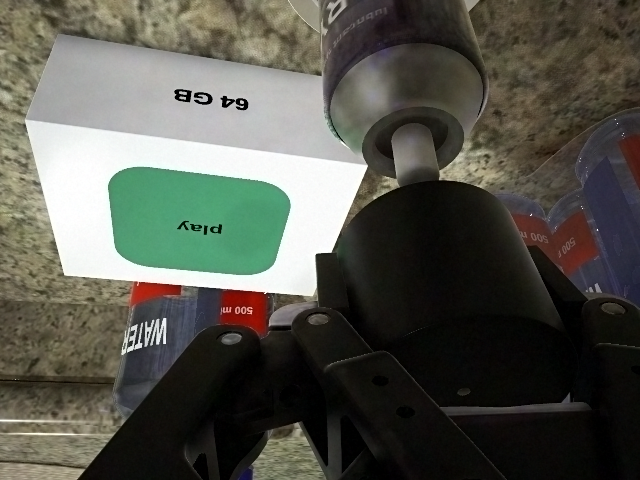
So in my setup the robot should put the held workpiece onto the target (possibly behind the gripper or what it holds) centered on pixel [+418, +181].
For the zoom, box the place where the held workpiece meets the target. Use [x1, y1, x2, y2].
[260, 90, 590, 420]
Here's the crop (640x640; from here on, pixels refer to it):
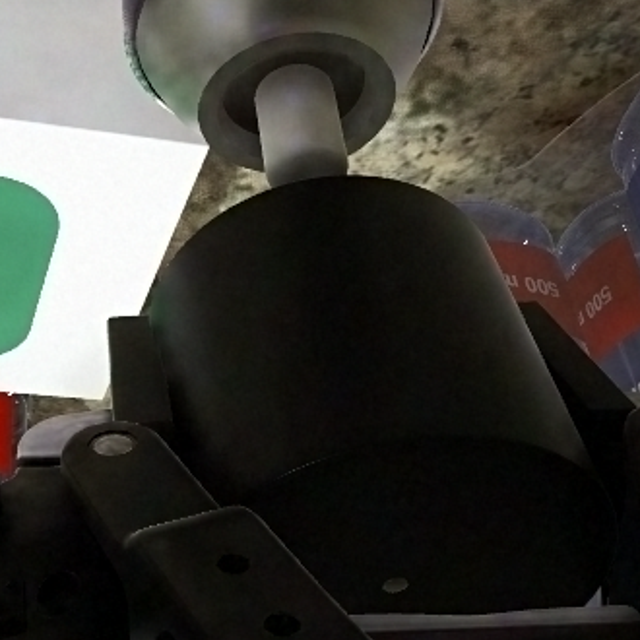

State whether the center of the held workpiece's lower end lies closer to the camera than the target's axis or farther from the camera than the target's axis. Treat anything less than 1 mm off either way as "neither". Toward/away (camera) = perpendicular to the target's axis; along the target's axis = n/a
farther

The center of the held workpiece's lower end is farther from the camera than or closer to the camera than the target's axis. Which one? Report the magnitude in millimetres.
14.8 mm farther

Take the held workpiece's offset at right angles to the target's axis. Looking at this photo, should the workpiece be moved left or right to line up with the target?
It should be moved right.

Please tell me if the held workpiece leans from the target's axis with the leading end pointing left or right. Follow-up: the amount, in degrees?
4 degrees left

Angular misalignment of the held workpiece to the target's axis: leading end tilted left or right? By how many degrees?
4 degrees left

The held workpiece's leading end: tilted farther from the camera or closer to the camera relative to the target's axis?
farther

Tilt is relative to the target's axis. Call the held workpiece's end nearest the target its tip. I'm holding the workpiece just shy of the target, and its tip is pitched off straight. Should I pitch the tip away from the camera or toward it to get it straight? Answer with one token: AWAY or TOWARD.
TOWARD
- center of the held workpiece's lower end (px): (320, 316)
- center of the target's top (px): (308, 177)
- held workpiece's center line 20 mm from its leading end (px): (348, 416)
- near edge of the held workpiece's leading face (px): (293, 180)
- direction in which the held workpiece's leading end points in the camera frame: [-0.05, -0.66, 0.75]
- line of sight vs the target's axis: 50 degrees
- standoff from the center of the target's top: 14.4 mm
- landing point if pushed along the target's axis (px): (308, 239)
